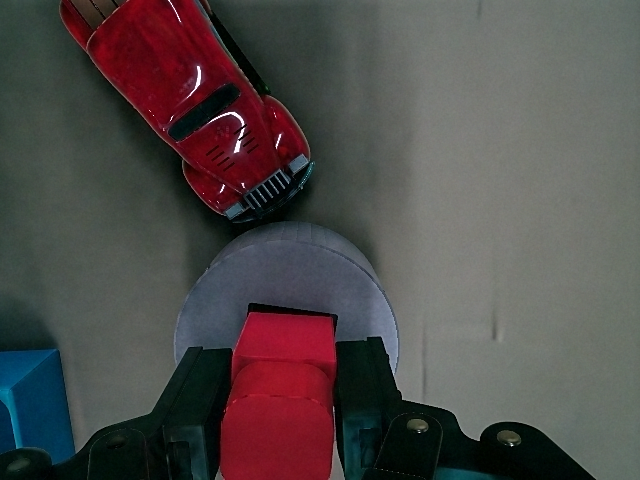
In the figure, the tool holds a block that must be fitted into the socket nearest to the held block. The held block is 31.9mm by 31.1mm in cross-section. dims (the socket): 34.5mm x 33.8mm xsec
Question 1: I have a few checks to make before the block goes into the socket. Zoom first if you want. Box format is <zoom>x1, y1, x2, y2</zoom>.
<zoom>160, 230, 410, 480</zoom>
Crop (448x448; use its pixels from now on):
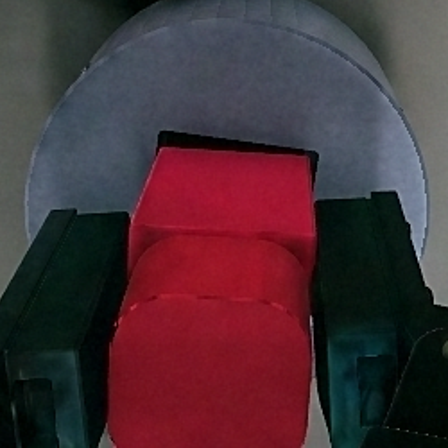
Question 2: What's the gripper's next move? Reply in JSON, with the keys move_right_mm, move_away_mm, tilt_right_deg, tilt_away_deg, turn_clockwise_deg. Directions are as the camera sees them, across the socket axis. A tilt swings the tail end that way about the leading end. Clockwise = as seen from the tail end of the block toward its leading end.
{"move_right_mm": -0.6, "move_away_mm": -0.2, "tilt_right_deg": 1, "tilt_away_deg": 1, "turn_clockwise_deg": 5}
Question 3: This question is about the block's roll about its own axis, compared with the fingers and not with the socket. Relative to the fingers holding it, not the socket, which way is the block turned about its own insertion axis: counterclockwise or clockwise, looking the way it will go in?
Clockwise
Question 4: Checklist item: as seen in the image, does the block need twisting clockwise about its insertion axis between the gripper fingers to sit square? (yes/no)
No
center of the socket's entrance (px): (228, 217)
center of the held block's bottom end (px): (230, 223)
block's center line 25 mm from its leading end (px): (223, 279)
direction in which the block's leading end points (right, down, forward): [-0.01, -0.18, 0.98]
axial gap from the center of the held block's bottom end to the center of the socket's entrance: 2.4 mm
